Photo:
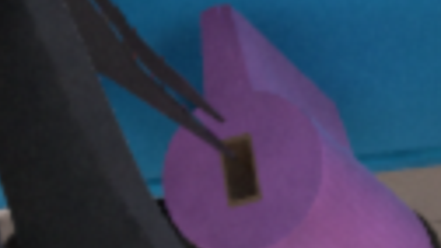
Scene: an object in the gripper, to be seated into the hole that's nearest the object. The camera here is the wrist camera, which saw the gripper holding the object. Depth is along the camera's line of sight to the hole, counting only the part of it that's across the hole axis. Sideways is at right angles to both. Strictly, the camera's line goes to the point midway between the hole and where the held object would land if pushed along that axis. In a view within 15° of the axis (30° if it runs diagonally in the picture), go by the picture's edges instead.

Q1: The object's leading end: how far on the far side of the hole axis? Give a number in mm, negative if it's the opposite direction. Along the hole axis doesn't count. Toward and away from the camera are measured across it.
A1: 1.9
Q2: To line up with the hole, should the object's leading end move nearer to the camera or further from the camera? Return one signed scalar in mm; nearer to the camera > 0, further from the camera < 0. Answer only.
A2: 1.9
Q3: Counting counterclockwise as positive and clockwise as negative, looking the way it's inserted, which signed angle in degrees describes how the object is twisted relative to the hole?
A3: 7°
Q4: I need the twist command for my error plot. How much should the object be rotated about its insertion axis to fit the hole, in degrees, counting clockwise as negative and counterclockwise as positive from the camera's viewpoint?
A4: -7°
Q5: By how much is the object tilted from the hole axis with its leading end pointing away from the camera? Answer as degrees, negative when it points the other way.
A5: 1
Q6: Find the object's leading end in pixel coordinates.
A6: (229, 139)
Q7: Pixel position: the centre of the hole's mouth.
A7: (239, 169)
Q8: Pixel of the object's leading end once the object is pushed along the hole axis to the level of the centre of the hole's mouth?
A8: (238, 147)
